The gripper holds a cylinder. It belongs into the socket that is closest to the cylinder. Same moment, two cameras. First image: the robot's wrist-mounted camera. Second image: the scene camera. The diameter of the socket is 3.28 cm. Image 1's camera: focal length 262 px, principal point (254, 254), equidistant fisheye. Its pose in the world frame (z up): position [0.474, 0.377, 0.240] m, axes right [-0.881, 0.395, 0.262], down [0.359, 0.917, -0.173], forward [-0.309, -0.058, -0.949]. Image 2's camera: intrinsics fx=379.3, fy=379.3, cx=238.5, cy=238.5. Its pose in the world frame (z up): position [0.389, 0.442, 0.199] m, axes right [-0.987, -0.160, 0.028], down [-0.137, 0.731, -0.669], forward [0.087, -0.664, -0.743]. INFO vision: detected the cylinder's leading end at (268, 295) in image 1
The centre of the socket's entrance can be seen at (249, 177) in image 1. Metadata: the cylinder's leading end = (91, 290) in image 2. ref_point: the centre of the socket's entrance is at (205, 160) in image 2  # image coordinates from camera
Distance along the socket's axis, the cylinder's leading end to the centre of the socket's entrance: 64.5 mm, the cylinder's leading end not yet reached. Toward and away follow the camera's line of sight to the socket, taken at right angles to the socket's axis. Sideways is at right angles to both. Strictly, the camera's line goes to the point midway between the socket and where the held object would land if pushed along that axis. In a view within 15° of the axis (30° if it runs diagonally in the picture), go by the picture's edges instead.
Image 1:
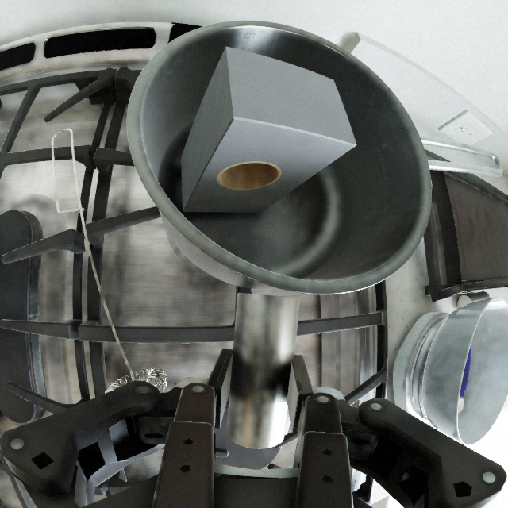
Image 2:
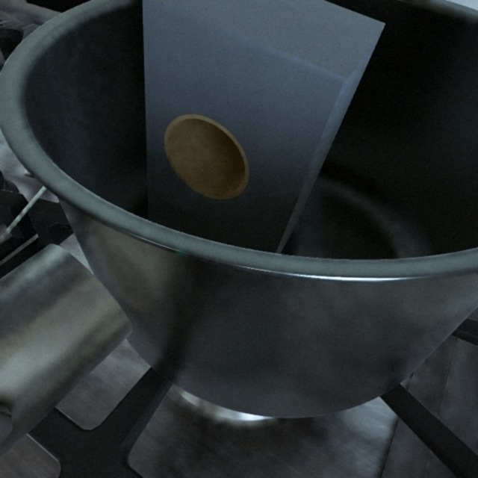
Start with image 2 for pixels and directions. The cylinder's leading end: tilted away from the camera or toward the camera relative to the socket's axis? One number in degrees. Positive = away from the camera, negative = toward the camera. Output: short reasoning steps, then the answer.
If it were straight, the cylinder would be seen about 71° from end-on
It's seen about 80° from end-on
Its back end leans 80 - 71 = 9° away from the camera, so its leading end points toward the camera
=> -9
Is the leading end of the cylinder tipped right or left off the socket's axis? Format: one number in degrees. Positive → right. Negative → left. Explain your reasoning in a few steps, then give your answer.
Leading end at (91, 290)
20 mm back along its center line: (22, 346)
If it were straight, that would be at (32, 354)
The difference has a component of 12.1 px left
At about 4.4 px/mm, that's 12.1 / 4.4 = 2.7 mm
Its back end leans asin(2.7 / 20) = 8° that way, so its leading end points right
=> 8
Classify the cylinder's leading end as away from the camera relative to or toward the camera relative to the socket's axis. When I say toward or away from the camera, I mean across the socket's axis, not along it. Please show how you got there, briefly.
Image 2: leading end at (91, 290), socket at (205, 160)
Image 1: leading end at (268, 295), socket at (249, 177)
Let g be the gap along the axis, d the offset away from image 2's camera, and s the offset to the right in image 2
s ≈ 1.4 mm
In image 2 it looks 45.3 mm out along the axis: 0.73 g + 0.69 d = 45.3
In image 1 it looks 2.6 mm across the axis (right is positive): -0.79 d + 0.61 s = 2.6
Solving: g = 64.1 mm, d = -2.2 mm
=> Toward
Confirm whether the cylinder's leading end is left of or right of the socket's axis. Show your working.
Leading end at (91, 290), socket at (205, 160)
Gap along the axis ≈ 64.5 mm
Pushed straight in, it lands at (211, 159)
Its miss has a component of 4.0 px right
Scale that way ≈ 2.77 px/mm
Offset = 4.0 / 2.77 = 1.4 mm
=> Right
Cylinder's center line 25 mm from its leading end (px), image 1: (264, 344)
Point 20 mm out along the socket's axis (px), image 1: (253, 211)
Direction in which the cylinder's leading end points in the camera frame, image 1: [0.09, -0.98, 0.16]
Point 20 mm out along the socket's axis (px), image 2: (175, 191)
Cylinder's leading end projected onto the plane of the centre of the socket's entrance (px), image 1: (253, 176)
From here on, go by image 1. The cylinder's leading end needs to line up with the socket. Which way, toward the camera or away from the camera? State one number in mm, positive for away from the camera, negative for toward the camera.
0.2
